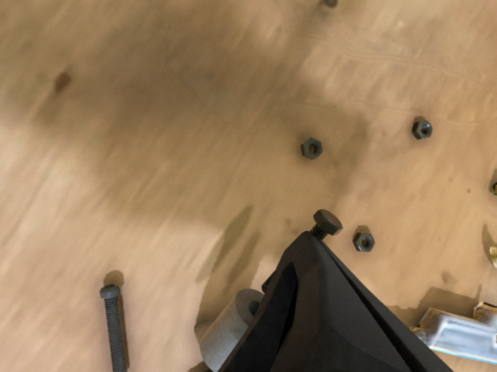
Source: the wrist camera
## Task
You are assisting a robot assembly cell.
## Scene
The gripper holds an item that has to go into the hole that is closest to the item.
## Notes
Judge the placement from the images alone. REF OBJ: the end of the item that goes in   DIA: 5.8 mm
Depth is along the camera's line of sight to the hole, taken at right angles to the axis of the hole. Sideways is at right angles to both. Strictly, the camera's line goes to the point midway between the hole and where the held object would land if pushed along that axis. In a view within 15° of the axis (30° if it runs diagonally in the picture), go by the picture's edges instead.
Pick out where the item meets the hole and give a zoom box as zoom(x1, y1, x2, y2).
zoom(230, 250, 330, 350)
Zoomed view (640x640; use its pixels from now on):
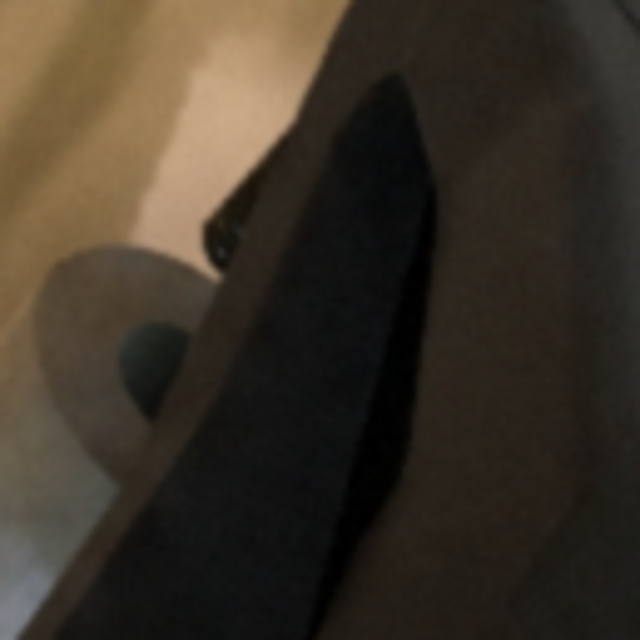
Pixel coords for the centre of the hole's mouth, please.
[182, 385]
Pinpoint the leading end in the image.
[235, 258]
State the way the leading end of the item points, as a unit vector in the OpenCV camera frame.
[-0.55, 0.75, 0.38]
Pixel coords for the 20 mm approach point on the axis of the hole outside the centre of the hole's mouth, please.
[364, 175]
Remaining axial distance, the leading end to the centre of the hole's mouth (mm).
5.0 mm
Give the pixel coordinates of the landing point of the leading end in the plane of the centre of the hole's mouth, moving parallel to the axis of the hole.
[193, 307]
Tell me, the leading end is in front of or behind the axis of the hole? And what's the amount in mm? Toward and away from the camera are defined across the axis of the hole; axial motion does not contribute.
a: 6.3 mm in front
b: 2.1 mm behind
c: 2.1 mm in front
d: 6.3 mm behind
d
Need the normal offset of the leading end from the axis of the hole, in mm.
6.8
